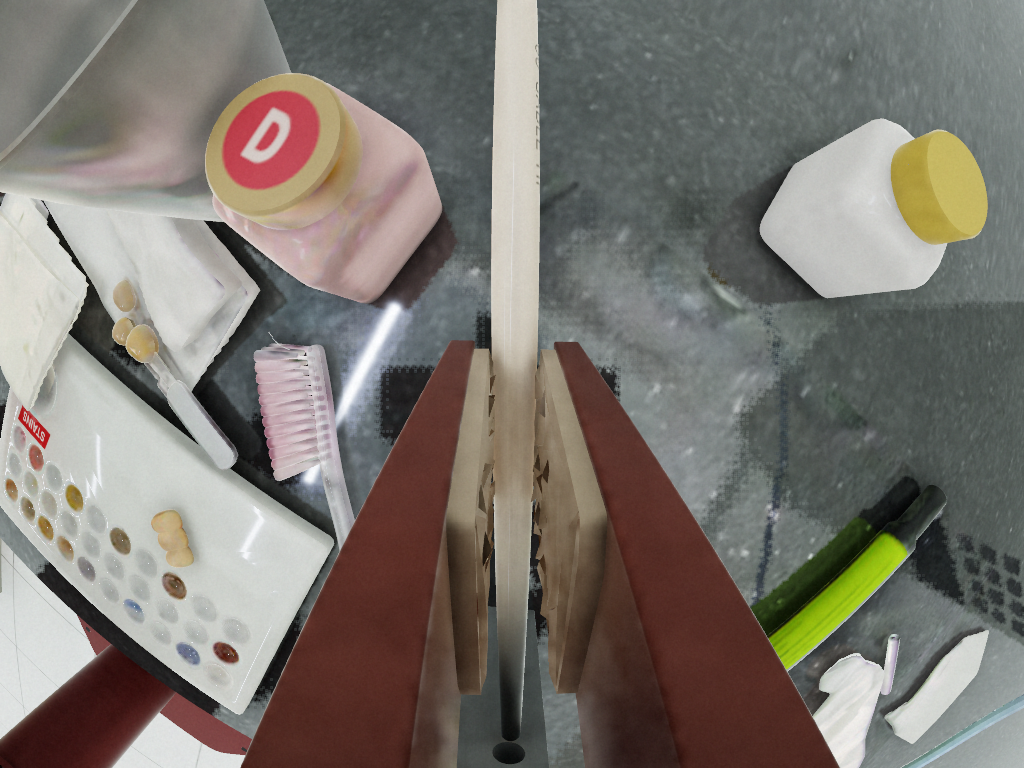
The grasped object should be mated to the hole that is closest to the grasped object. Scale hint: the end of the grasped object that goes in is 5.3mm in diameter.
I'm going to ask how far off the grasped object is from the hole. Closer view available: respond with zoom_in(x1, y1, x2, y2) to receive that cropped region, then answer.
zoom_in(440, 608, 600, 768)
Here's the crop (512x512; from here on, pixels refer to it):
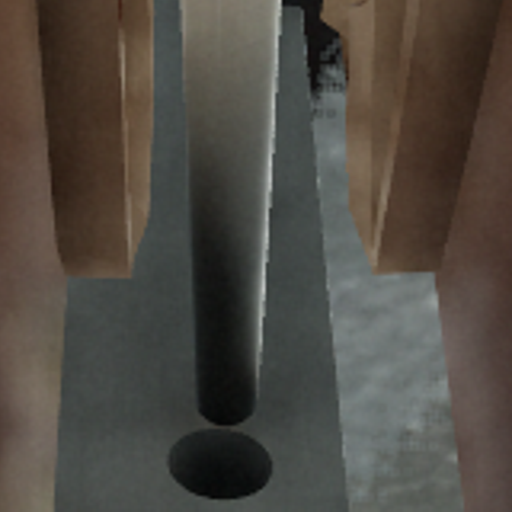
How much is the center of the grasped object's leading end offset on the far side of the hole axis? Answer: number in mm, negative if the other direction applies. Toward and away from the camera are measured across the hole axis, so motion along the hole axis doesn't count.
4.7
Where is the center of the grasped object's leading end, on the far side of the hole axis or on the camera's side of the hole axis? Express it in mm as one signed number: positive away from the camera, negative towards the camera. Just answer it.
4.7
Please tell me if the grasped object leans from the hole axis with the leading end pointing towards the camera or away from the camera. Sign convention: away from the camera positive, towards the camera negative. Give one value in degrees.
9
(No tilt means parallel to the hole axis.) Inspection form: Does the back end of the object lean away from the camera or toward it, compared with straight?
The back end leans 9° toward the camera.
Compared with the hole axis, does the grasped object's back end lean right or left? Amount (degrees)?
left, 4°
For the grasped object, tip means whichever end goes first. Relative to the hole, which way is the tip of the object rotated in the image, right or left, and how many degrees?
Right, 4 degrees
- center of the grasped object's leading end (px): (226, 414)
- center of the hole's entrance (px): (220, 463)
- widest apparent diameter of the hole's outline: 106 px
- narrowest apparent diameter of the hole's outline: 71 px
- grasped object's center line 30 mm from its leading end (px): (229, 112)
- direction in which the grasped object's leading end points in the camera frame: [-0.01, 0.97, 0.23]
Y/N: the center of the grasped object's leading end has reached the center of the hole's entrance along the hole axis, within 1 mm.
yes
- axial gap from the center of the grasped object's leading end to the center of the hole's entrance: 0.3 mm
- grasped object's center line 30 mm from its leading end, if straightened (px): (277, 68)
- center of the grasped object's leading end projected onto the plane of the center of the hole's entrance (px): (225, 417)
